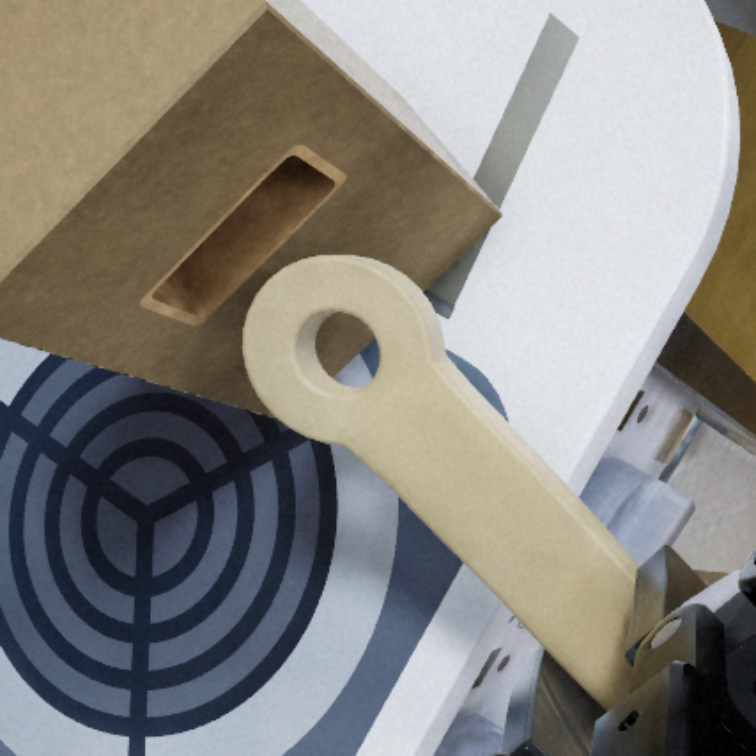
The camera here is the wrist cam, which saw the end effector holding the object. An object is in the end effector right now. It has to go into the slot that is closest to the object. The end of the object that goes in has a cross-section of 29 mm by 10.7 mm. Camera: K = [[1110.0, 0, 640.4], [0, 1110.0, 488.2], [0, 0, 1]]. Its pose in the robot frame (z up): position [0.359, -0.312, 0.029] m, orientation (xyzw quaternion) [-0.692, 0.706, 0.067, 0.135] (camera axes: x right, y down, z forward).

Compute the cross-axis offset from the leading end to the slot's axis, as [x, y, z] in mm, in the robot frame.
[0.3, -0.3, 1.5]
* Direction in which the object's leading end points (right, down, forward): [-0.68, -0.72, -0.13]
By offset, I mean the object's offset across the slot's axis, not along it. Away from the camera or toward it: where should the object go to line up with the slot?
Toward it
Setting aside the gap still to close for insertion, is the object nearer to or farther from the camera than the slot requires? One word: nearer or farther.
farther
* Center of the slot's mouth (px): (245, 239)
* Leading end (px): (276, 280)
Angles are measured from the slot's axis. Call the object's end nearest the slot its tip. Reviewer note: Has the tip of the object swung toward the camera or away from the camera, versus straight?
The tip has swung 21.4° toward the camera.
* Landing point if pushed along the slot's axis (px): (249, 243)
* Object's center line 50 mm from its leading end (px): (501, 513)
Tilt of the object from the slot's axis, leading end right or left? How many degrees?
Left, 6.7 degrees
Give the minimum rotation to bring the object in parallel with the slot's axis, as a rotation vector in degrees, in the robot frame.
[-14, 17, 0]
